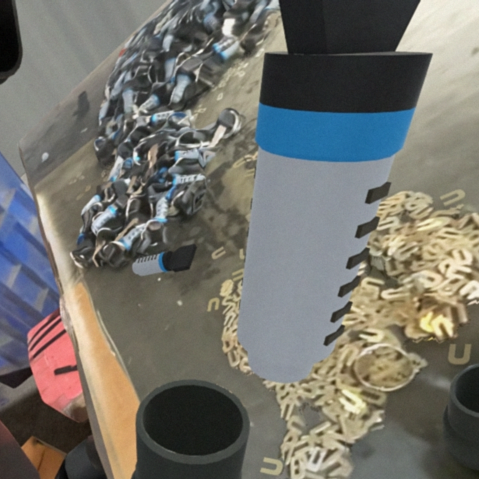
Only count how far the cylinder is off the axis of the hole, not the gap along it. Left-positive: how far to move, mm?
13.0 mm

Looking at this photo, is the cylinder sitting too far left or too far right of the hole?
It's sitting too far right.

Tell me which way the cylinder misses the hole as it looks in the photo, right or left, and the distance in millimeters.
Right, 13.0 millimeters
